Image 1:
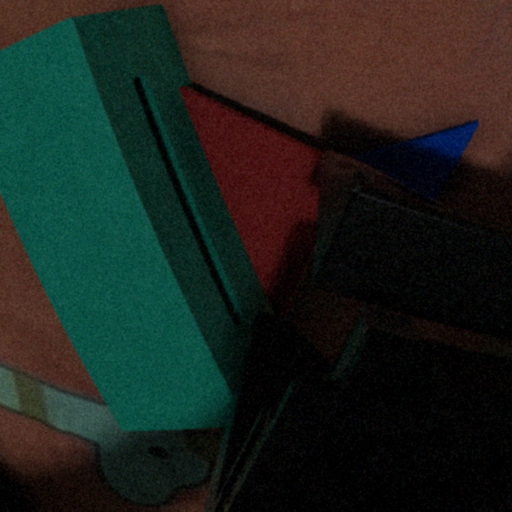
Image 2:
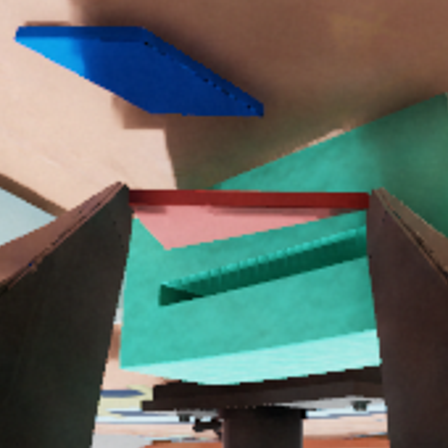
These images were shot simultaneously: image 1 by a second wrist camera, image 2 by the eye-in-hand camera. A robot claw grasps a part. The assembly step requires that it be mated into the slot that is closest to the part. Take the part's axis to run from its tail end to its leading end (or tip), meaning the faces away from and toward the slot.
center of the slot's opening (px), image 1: [190, 210]
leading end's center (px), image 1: [230, 207]
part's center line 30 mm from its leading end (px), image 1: [309, 180]
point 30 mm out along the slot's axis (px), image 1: [277, 188]
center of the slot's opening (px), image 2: [256, 271]
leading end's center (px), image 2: [251, 226]
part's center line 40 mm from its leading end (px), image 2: [135, 198]
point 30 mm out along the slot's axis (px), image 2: [181, 244]
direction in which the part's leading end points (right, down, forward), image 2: [0.72, 0.24, 0.65]
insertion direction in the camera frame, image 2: [0.65, 0.36, 0.67]
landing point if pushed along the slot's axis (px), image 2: [269, 233]
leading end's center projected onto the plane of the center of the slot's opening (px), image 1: [208, 212]

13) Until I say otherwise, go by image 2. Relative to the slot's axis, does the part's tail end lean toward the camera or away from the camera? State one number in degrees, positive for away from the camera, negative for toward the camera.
2

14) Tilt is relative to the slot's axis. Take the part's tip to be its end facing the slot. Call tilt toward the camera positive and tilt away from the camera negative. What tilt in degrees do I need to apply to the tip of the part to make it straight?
-2°

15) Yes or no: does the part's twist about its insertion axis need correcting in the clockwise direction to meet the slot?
No

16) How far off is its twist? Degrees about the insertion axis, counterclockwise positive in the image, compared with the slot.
-7

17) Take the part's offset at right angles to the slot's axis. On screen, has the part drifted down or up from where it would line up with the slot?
Up

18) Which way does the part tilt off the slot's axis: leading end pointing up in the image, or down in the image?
up

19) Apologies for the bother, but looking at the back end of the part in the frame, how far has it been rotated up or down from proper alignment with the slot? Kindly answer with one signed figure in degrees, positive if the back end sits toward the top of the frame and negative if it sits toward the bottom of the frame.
-7°

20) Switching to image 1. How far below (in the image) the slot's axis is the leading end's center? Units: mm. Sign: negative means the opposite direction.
2.2

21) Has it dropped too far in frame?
Yes
